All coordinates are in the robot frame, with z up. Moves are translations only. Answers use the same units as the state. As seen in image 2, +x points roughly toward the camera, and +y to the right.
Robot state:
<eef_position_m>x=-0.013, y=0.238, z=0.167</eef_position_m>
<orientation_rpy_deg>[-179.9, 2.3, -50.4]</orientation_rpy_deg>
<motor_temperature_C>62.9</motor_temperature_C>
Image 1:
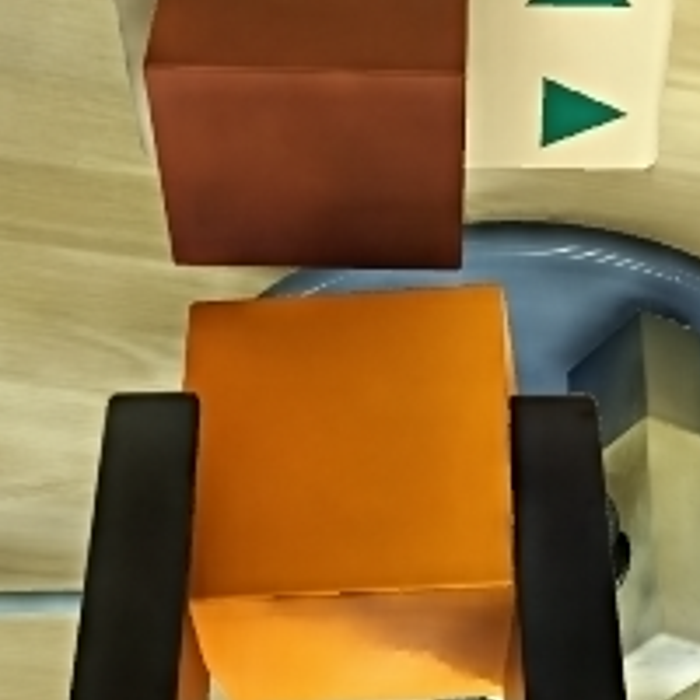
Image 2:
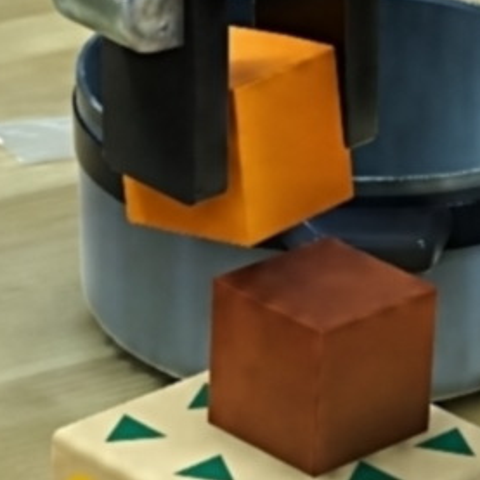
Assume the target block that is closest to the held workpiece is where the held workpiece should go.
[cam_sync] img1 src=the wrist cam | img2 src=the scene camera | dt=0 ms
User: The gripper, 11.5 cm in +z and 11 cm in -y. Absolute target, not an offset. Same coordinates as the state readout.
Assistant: x=-0.013, y=0.128, z=0.282
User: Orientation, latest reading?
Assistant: [-179.9, 2.3, -50.4]
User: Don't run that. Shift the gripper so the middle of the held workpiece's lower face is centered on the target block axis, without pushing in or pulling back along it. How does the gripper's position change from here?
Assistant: x=0.008, y=0.013, z=0.000
